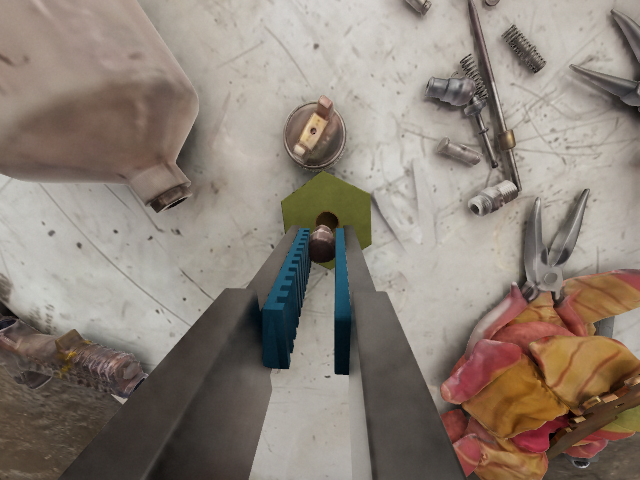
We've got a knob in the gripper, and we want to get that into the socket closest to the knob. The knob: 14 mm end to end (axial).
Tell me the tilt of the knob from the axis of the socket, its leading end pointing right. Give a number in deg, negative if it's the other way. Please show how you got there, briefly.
Leading end at [322, 232]
10 mm back along its center line: [321, 245]
If it were straight, that would be at [321, 238]
The difference has a component of 0.4 px left
At about 2.63 px/mm, that's 0.4 / 2.63 = 0.2 mm
Its tail end leans asin(0.2 / 10) = 1° that way, so its leading end points right
Answer: 1
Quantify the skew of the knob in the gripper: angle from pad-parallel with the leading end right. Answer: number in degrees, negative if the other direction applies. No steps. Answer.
0
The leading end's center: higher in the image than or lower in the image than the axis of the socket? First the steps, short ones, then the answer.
Leading end at [322, 232], socket at [327, 223]
Gap along the axis ≈ 29.9 mm
Pushed straight in, it lands at [324, 220]
Its miss has a component of 3.1 px up in the image
Scale that way ≈ 1.79 px/mm
Offset = 3.1 / 1.79 = 1.7 mm
Answer: Higher
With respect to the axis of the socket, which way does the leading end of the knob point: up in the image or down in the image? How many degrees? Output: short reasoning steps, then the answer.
Leading end at [322, 232]
10 mm back along its center line: [321, 245]
If it were straight, that would be at [321, 238]
The difference has a component of 7.8 px down in the image
At about 2.54 px/mm, that's 7.8 / 2.54 = 3.1 mm
Its tail end leans asin(3.1 / 10) = 18° that way, so its leading end points up in the image
Answer: Up, 18°
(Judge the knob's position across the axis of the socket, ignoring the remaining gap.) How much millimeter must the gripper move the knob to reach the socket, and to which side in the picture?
1.4 mm to the right
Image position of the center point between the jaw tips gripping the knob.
[322, 246]
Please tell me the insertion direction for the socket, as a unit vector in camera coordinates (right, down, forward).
[0.04, -0.26, 0.97]
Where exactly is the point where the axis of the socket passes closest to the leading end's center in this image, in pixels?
[326, 236]
